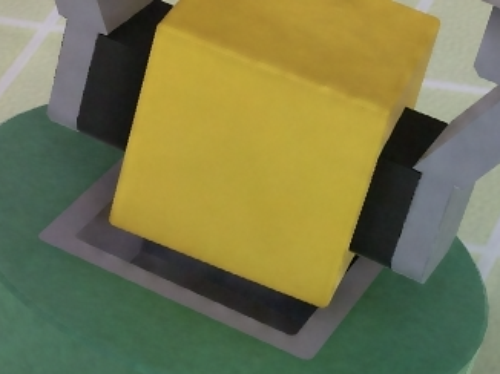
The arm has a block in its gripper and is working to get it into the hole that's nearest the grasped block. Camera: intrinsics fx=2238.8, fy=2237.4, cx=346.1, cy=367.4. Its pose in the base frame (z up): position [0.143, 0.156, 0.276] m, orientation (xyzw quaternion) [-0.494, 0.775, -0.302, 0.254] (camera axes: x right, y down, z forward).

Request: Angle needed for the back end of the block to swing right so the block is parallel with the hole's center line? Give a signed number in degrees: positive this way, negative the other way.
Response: -0.1
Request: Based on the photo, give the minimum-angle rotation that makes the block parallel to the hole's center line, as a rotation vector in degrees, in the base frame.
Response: [0, 0, 0]
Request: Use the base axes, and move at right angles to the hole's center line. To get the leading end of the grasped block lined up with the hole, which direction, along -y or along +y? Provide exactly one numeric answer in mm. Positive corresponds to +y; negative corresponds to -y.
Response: 4
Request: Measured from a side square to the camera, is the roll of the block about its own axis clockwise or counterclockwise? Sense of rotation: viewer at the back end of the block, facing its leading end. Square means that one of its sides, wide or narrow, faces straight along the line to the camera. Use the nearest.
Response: clockwise
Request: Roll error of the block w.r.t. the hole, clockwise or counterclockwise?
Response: counterclockwise
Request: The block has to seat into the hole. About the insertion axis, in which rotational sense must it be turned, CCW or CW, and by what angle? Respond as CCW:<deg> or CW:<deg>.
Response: CW:5.5
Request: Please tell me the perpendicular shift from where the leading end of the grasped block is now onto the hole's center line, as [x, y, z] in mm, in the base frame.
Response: [-4.4, 4.3, 1.9]
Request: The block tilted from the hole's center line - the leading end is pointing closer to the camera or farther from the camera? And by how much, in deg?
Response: 0.4° farther
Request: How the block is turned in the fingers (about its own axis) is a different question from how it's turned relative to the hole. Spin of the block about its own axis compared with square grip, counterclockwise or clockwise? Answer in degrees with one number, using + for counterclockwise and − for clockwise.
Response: 5.9
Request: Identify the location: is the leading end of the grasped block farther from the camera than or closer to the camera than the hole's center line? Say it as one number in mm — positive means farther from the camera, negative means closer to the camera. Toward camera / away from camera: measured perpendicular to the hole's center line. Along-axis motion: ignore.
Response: 6
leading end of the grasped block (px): [249, 215]
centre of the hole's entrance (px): [230, 235]
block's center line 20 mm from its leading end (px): [285, 101]
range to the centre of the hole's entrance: 32.9 cm
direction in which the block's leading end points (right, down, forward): [-0.28, 0.79, 0.55]
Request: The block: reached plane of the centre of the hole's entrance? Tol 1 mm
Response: yes
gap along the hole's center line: 1 mm
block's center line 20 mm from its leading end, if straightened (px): [285, 100]
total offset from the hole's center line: 6 mm
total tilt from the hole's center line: 0.4°
